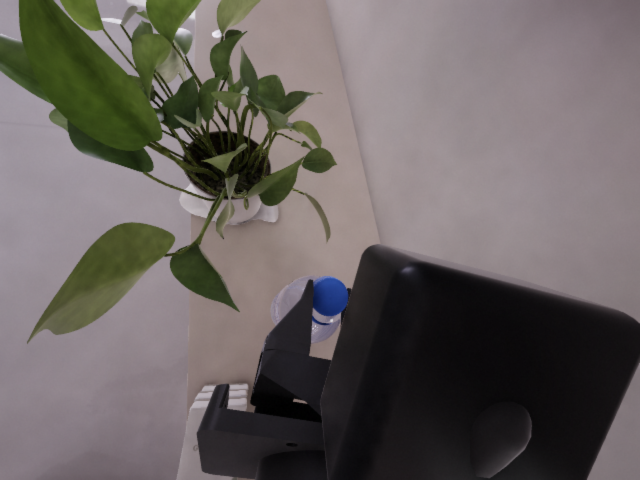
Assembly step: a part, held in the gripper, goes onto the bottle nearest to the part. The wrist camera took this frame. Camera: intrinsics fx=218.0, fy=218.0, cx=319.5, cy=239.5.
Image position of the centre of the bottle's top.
[328, 306]

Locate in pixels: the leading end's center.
[326, 294]

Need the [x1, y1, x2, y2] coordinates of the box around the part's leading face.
[308, 275, 344, 313]

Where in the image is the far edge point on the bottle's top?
[343, 304]

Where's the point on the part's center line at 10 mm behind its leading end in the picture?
[329, 296]

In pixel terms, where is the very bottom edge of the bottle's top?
[331, 323]

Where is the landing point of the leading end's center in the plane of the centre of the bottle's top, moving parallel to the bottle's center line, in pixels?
[324, 295]

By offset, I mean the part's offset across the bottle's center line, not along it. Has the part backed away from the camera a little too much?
No

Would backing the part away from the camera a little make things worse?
No

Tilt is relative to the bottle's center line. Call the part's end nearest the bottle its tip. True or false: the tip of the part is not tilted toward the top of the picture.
False

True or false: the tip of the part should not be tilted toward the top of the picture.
True

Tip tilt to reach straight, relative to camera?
10° toward the camera.

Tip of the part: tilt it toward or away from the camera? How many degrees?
Toward, 10°
